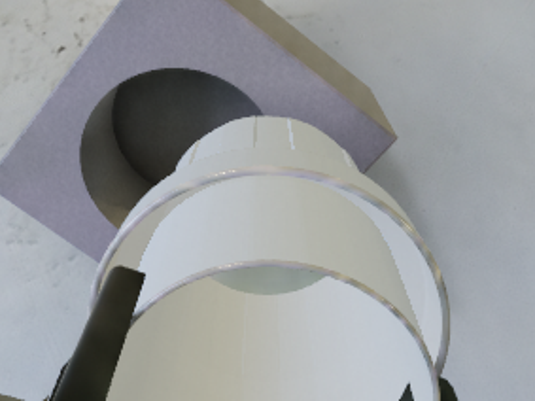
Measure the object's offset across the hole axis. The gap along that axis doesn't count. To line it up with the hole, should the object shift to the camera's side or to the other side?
the other side
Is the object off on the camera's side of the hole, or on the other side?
the camera's side
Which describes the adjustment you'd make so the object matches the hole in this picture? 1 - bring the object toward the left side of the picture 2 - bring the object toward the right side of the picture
1
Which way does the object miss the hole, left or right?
right
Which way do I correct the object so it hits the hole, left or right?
left
